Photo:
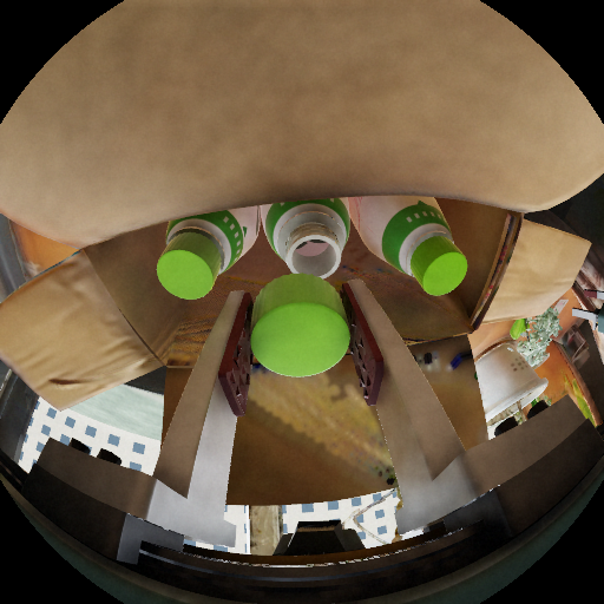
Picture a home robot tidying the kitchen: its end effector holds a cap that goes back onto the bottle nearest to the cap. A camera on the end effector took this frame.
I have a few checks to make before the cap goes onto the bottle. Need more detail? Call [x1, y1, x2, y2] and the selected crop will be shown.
[220, 180, 410, 370]
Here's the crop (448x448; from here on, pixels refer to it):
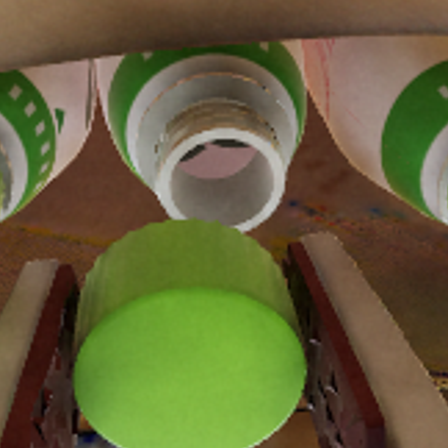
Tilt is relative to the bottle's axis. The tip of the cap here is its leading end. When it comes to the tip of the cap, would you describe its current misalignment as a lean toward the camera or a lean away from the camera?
Away
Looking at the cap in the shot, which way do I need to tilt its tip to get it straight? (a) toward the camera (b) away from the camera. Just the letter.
a
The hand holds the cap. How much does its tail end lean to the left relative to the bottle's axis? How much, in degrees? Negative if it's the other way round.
-1
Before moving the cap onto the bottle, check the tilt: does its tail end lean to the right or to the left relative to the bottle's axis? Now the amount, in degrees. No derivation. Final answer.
1 degree right
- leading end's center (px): [184, 314]
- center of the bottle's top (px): [222, 185]
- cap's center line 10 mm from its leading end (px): [188, 357]
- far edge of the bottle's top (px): [227, 236]
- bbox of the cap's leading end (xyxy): [79, 218, 288, 392]
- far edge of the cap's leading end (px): [197, 391]
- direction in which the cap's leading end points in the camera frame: [-0.06, -0.53, 0.84]
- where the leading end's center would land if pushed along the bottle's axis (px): [176, 191]
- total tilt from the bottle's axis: 10 degrees
